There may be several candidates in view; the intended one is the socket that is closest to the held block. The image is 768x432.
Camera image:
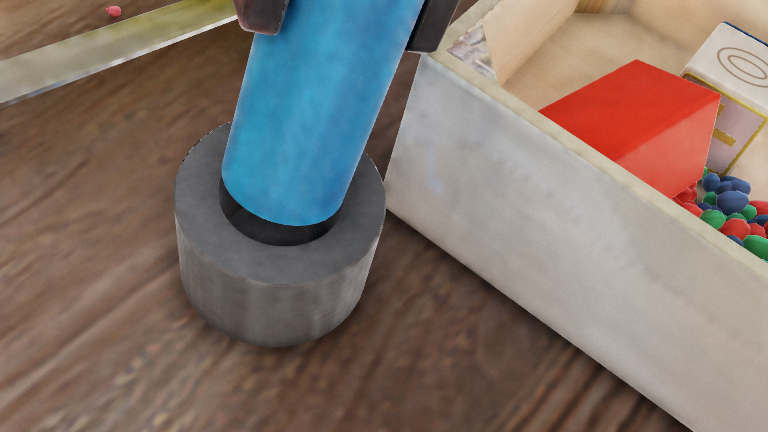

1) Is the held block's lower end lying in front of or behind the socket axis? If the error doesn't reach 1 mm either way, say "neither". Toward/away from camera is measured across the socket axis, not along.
neither

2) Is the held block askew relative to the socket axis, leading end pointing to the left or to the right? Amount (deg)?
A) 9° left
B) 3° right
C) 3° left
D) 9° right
A

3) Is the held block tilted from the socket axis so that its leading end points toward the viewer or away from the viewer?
Toward

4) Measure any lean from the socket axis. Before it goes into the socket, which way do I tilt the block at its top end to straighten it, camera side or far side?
Camera side
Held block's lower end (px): (283, 181)
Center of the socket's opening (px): (282, 192)
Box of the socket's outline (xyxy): [218, 143, 345, 246]
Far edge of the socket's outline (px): (287, 143)
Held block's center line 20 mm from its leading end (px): (305, 115)
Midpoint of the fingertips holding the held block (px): (330, 19)
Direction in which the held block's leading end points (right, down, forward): [-0.32, 0.69, 0.65]
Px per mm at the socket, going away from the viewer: 3.4
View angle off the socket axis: 35°
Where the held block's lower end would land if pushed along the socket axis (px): (282, 193)
